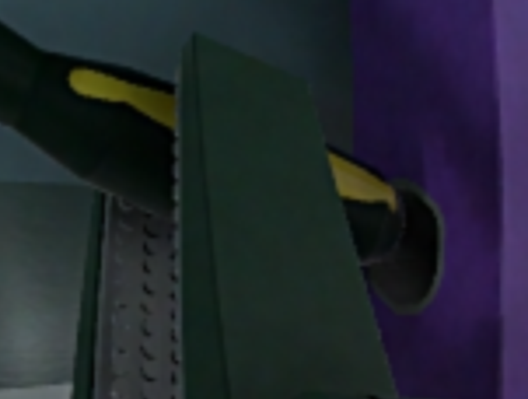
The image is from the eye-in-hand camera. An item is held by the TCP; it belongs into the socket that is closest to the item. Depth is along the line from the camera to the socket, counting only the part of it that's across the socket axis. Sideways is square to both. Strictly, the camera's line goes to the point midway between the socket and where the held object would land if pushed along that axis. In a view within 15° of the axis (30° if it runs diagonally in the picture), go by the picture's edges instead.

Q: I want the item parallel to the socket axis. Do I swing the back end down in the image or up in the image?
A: down
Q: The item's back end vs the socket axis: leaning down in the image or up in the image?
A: up
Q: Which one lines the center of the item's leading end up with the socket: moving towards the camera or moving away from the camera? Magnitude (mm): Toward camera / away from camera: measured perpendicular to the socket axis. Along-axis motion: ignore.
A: away, 6.6 mm
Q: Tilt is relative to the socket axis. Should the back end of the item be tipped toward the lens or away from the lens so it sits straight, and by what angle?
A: Away from the lens, 8°
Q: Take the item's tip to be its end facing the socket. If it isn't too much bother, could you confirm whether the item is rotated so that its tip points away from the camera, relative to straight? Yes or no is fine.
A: Yes
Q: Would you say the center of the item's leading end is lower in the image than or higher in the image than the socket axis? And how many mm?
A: higher, 4.3 mm
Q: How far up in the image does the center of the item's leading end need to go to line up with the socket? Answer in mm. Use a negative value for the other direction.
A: -4.3
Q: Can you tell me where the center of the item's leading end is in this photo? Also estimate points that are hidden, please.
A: (386, 229)
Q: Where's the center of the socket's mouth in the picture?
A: (401, 247)
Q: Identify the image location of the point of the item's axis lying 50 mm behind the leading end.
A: (169, 150)
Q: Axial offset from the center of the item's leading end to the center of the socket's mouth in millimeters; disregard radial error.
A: 7.6 mm
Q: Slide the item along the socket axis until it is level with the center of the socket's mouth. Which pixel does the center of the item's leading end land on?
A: (417, 226)
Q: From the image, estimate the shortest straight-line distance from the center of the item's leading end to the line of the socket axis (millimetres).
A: 7.9 mm
